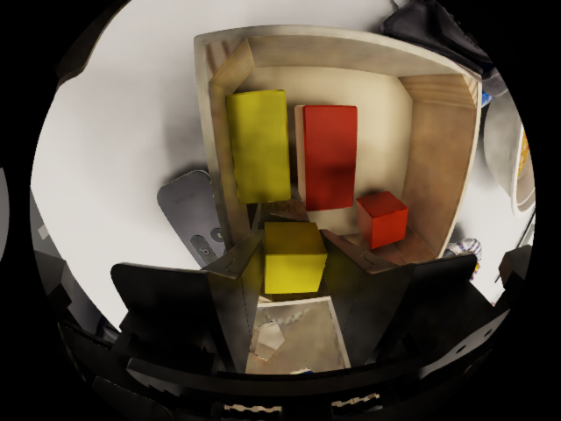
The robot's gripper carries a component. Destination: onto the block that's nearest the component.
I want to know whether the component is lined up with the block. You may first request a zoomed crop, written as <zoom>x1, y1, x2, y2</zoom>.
<zoom>220, 160, 350, 290</zoom>
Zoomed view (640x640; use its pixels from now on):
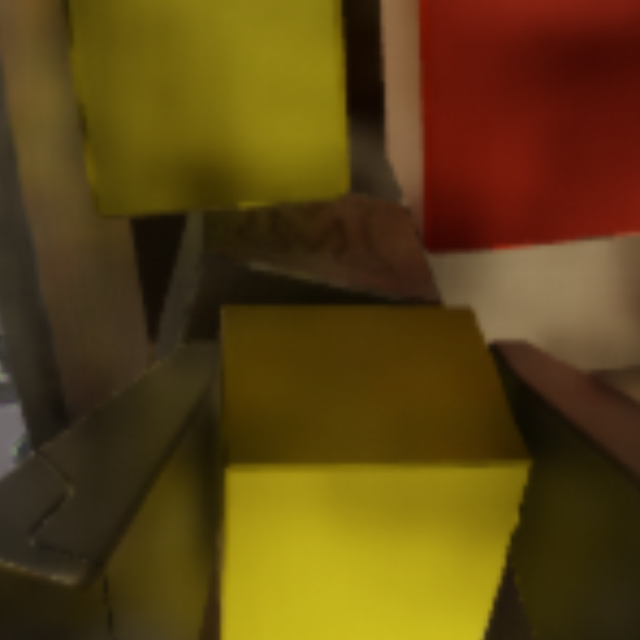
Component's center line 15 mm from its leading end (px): (353, 488)
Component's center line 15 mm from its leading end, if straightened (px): (352, 486)
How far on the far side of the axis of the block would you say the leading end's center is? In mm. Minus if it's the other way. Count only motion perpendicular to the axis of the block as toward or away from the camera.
3.4
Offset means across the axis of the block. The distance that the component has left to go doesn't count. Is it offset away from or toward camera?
Away
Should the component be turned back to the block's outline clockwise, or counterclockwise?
clockwise
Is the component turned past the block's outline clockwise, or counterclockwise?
counterclockwise
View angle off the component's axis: 40°
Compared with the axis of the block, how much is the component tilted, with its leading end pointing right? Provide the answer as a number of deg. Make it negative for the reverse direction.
0
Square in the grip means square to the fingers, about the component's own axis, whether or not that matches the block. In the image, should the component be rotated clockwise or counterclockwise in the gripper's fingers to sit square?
counterclockwise
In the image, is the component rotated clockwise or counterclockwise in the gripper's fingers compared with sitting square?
clockwise
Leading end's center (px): (338, 403)
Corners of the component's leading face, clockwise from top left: (220, 302), (473, 304), (437, 486), (216, 490)
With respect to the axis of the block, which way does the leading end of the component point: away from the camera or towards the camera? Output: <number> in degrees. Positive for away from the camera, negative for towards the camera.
-2
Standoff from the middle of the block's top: 1.2 mm
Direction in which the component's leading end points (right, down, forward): [-0.08, -0.50, 0.86]
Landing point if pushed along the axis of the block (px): (337, 397)
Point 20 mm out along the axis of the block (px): (305, 493)
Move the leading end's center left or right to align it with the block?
Left
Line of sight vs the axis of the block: 36°
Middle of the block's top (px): (293, 381)
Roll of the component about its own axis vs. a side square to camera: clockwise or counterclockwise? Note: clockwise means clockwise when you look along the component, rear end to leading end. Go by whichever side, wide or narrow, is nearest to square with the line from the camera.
Clockwise
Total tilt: 2°
